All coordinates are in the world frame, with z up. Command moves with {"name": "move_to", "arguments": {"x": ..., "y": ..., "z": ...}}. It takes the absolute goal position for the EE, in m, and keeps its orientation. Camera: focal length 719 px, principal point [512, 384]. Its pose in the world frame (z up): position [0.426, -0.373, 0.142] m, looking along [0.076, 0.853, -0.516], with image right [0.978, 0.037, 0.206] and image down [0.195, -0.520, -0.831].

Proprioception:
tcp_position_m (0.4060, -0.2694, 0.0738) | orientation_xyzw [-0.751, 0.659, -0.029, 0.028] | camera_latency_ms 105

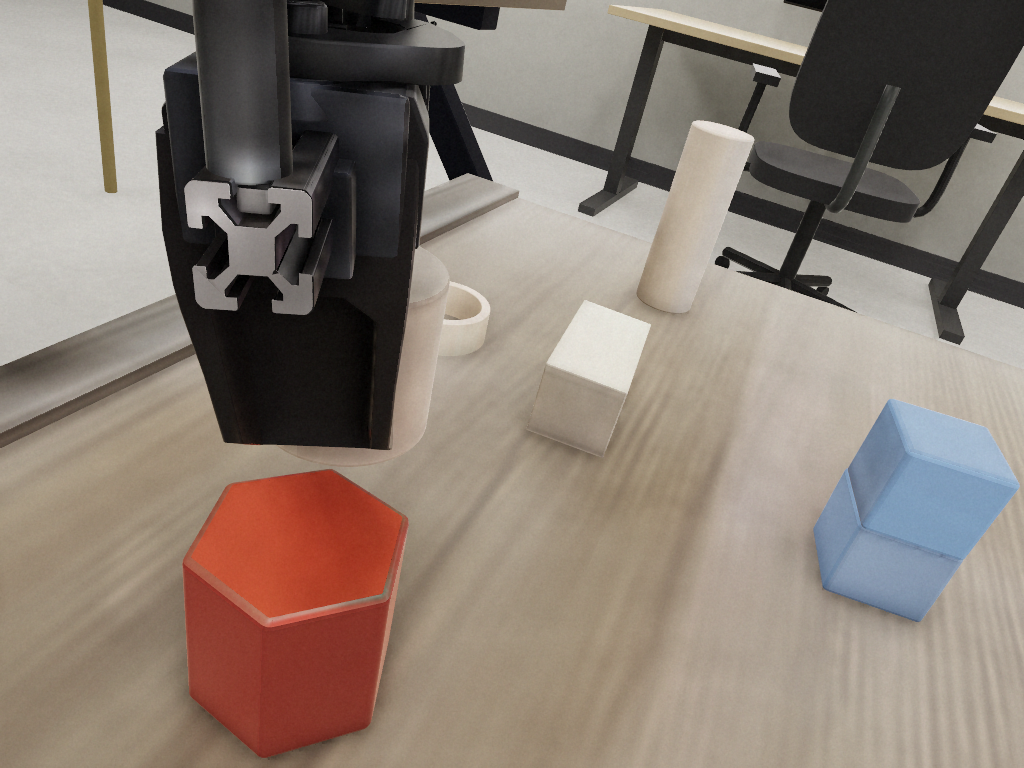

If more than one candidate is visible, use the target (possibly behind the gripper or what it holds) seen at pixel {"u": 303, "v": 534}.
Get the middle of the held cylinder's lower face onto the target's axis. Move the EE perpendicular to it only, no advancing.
{"name": "move_to", "arguments": {"x": 0.4013, "y": -0.2724, "z": 0.0738}}
